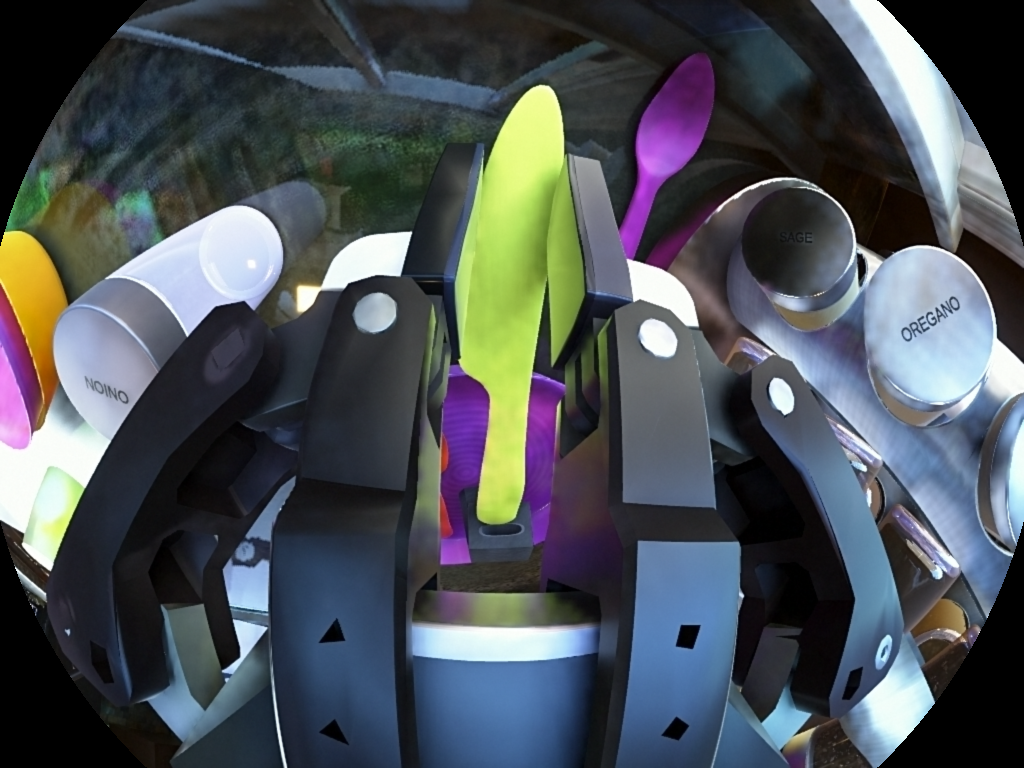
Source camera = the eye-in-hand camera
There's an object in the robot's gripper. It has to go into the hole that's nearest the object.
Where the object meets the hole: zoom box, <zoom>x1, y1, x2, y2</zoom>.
<zoom>410, 430, 550, 570</zoom>
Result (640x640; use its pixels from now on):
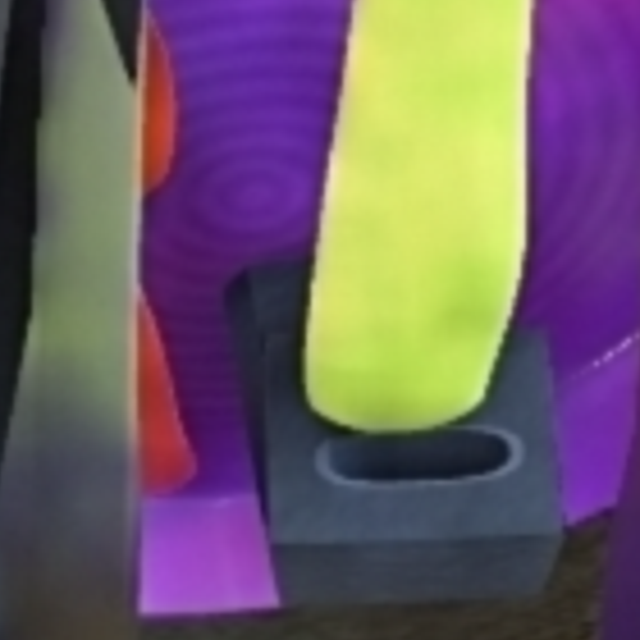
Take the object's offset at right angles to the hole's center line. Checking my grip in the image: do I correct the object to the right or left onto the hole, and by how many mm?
Right, 3 mm
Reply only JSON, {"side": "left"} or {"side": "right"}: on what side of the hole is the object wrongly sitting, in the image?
{"side": "left"}
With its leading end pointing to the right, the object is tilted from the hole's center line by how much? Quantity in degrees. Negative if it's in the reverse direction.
-1
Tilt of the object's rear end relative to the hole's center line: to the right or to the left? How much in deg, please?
Right, 1°
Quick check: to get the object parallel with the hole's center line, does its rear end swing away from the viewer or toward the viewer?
Toward
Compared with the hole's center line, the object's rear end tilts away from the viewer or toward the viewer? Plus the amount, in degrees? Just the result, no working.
Away, 6°
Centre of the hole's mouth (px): (419, 456)
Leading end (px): (395, 422)
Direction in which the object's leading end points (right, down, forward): [-0.08, 0.72, 0.69]
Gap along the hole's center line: 10 mm
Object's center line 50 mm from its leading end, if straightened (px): (409, 229)
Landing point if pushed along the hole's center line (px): (393, 450)
